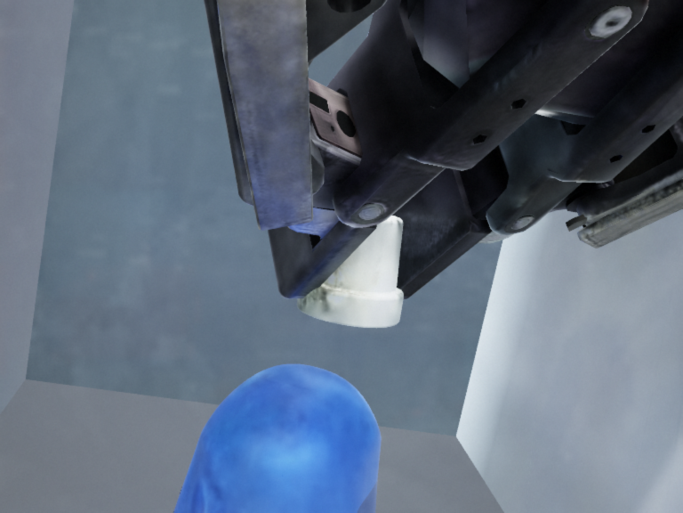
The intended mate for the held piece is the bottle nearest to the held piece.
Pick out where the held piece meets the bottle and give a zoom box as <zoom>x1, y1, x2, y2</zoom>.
<zoom>190, 230, 420, 460</zoom>
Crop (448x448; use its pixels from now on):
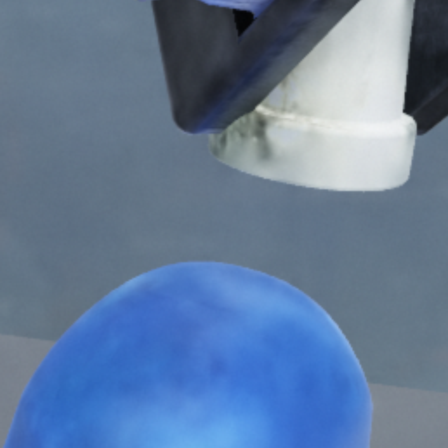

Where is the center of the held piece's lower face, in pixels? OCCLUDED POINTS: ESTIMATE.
[307, 163]

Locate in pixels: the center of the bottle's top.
[223, 277]

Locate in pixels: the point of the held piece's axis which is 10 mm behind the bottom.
[319, 85]

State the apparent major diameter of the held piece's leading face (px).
203

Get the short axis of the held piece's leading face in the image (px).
46

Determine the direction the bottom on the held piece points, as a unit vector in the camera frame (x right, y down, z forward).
[-0.15, 0.98, 0.16]

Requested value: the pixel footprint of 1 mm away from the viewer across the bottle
2.8

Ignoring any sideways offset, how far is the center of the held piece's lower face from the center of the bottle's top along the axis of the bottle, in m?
0.014 m

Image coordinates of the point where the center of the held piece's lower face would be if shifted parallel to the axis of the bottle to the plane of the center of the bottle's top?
[287, 265]

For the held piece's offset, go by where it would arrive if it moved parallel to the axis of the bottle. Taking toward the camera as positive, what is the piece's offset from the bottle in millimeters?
-9 mm

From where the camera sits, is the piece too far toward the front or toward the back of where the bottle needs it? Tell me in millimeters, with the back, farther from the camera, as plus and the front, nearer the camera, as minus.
+9 mm

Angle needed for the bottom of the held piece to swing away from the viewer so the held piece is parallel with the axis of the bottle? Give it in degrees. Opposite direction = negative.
2

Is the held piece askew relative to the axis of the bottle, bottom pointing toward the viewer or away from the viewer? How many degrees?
2 degrees toward

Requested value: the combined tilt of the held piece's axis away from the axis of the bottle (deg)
3
